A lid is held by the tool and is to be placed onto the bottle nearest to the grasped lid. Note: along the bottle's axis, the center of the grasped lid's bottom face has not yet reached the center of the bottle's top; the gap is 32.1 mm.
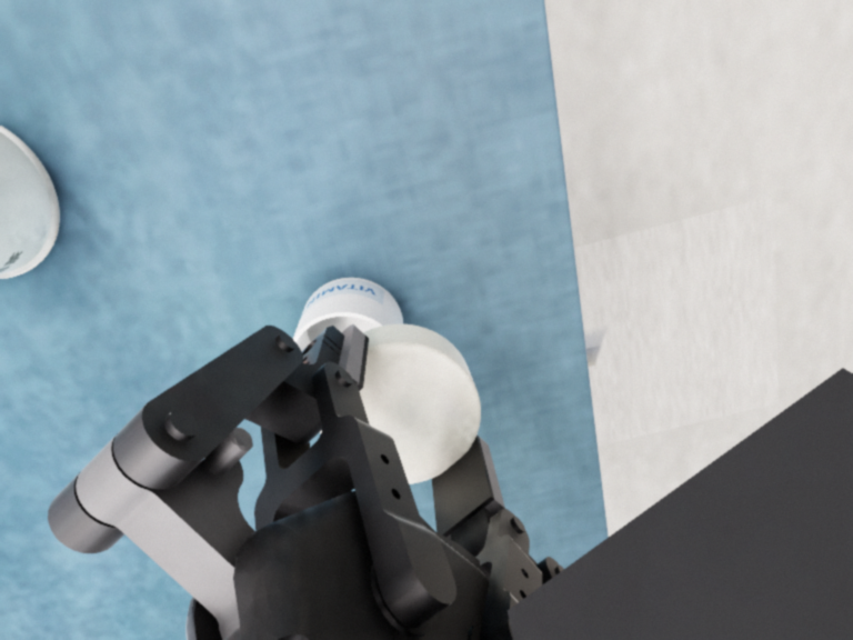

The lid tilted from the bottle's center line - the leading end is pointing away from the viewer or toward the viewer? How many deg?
1° away
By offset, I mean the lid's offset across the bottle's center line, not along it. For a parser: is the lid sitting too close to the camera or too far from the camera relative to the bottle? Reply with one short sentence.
It is too close to the camera.
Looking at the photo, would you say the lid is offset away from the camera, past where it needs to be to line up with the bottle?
No
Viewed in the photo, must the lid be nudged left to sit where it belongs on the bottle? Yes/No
Yes
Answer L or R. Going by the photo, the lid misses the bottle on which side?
R
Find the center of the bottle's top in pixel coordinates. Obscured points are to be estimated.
(345, 366)
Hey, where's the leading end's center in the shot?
(399, 391)
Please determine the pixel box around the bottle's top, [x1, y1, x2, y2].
[286, 312, 403, 416]
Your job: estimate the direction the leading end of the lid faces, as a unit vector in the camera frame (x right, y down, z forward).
[-0.06, -0.37, 0.93]
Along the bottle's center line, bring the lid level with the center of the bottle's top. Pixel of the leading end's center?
(398, 352)
